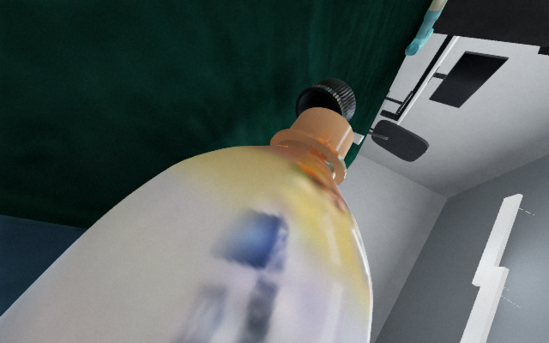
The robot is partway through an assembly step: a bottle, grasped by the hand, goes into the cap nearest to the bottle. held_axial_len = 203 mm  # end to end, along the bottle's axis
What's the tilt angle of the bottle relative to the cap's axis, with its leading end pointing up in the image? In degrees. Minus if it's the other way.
13
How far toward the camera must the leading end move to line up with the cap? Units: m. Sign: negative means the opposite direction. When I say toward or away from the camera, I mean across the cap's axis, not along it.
-0.014
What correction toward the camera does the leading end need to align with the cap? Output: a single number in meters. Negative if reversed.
-0.014
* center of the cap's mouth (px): (316, 115)
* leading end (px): (322, 132)
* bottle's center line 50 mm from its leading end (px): (255, 240)
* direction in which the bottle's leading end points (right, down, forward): [0.54, -0.76, 0.37]
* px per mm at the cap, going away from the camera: 1.5
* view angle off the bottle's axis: 48 deg
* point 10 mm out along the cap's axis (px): (306, 123)
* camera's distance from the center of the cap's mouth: 9.7 cm
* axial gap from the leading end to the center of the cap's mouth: 0.020 m
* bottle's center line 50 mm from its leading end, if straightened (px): (228, 215)
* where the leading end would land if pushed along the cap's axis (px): (345, 112)
